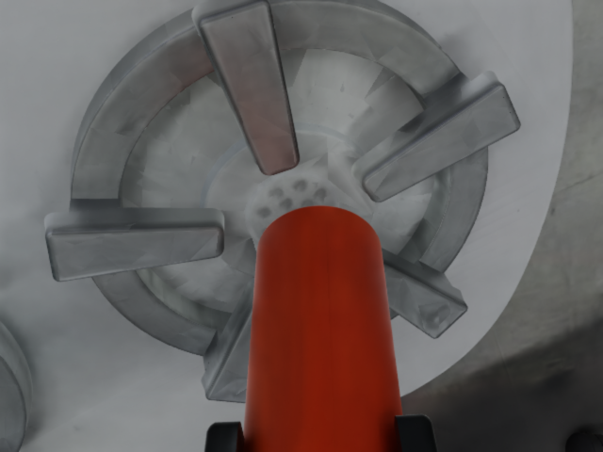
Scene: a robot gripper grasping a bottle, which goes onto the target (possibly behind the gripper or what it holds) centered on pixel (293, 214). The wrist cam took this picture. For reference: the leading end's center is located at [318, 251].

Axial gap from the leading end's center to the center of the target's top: 19.3 mm
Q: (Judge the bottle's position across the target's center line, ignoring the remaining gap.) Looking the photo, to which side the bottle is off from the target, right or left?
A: Right
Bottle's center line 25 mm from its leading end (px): [320, 316]
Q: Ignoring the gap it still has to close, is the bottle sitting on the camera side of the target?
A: No
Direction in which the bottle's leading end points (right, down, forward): [0.00, -0.64, 0.77]
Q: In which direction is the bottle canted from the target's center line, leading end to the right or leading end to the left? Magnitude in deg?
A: Right, 14°
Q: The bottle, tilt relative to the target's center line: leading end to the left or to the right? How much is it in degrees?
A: Right, 14°
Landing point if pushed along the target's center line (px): [304, 215]
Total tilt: 14°
